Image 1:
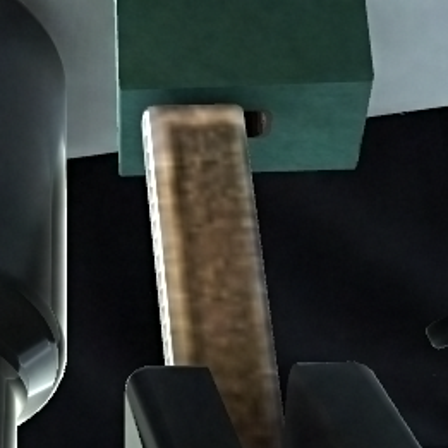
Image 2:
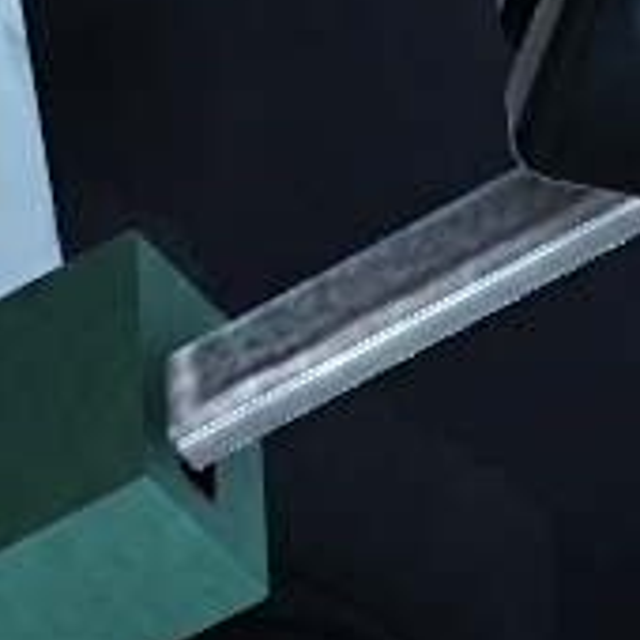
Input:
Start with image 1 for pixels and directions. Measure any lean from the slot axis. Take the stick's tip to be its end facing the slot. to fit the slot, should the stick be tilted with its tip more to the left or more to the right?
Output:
right
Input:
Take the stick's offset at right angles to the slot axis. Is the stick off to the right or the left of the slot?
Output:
It's off to the left.
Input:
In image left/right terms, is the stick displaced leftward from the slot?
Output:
Yes
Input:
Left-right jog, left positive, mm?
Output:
-2.0 mm
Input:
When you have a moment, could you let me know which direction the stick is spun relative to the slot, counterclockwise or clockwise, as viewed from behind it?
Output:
Clockwise
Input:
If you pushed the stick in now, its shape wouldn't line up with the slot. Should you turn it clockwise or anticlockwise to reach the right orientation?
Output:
Turn it anticlockwise.
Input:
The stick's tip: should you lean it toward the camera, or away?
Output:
away
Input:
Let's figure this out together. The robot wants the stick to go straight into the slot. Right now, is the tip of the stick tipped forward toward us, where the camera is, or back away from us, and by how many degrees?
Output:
Forward toward us, 1.7 degrees.
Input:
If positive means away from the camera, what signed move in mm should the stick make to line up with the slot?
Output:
+4.4 mm
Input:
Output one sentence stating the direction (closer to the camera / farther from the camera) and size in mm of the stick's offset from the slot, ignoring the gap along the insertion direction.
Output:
The stick is 4.4 mm closer to the camera.
